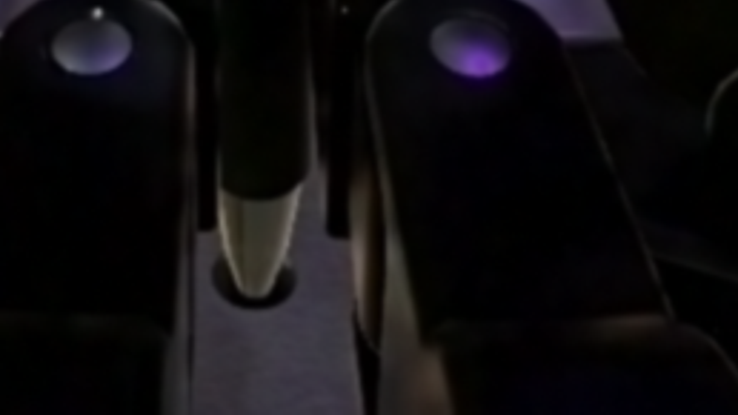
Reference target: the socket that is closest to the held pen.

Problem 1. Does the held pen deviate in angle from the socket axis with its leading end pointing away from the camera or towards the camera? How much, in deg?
6° away
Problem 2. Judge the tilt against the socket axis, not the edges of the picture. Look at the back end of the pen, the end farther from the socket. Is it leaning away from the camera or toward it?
Toward it
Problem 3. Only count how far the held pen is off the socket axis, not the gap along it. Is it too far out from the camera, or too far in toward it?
Too far in toward the camera, 8.4 mm.
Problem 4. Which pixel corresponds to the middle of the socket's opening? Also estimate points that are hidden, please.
x=254, y=275
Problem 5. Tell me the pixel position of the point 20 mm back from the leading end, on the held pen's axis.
x=257, y=136
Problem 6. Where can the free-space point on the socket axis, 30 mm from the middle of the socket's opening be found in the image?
x=258, y=45
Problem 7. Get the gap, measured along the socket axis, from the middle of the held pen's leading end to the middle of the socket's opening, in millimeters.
7.0
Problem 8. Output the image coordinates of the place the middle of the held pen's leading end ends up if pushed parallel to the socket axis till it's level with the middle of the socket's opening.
x=254, y=336
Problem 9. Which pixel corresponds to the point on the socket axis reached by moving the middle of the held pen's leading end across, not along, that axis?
x=254, y=223
